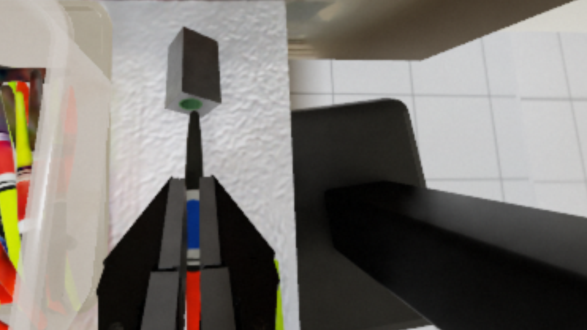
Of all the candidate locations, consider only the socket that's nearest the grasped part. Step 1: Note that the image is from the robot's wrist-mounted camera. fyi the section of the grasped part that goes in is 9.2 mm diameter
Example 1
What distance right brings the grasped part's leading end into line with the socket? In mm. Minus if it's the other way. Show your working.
Leading end at (194, 112), socket at (190, 104)
Gap along the axis ≈ 4.3 mm
Pushed straight in, it lands at (194, 105)
Its miss has a component of 3.7 px right
Scale that way ≈ 1.82 px/mm
Offset = 3.7 / 1.82 = 2.0 mm
Final answer: -2.0
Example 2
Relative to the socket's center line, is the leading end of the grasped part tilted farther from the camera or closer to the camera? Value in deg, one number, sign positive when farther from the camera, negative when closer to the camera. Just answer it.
0
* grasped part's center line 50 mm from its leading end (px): (194, 208)
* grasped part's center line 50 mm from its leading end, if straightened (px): (194, 208)
